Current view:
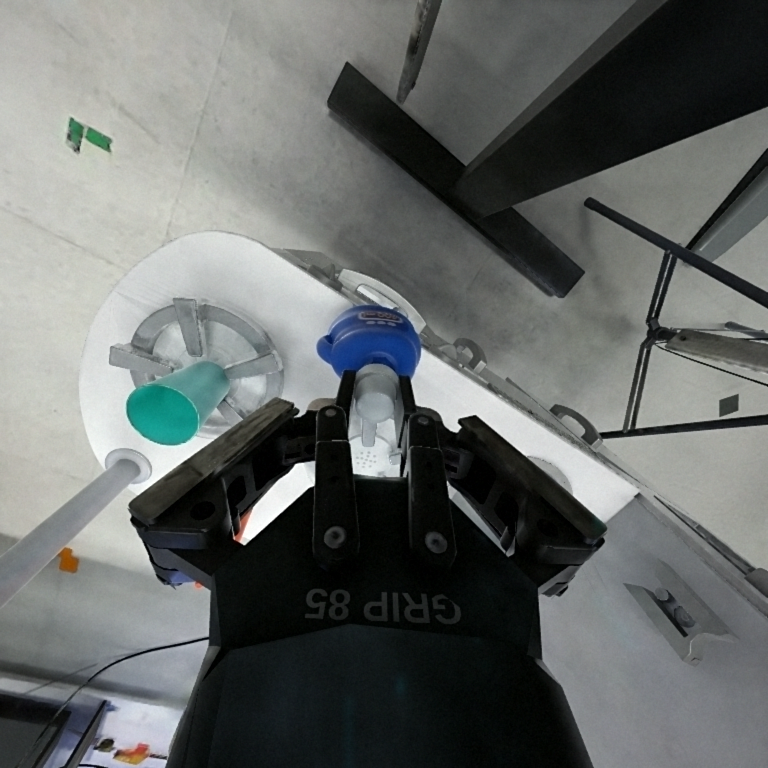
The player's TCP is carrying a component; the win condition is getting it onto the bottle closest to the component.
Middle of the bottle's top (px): (379, 376)
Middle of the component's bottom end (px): (376, 383)
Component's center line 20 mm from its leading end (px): (374, 404)
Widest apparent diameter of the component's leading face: 45 px
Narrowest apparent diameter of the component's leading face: 38 px
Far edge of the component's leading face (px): (378, 401)
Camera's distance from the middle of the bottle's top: 18.0 cm
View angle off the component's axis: 32°
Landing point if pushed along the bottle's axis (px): (376, 377)
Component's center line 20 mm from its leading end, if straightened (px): (377, 398)
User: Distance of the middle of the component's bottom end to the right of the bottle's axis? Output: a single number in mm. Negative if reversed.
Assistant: -2
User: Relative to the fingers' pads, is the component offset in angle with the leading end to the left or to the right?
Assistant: Right
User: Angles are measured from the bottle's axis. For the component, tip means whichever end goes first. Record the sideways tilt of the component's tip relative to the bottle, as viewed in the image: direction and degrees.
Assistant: Right, 5°
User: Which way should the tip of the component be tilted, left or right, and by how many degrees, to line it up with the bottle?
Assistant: Left, 5 degrees
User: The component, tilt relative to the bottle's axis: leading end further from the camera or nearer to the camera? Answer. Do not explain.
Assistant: Nearer
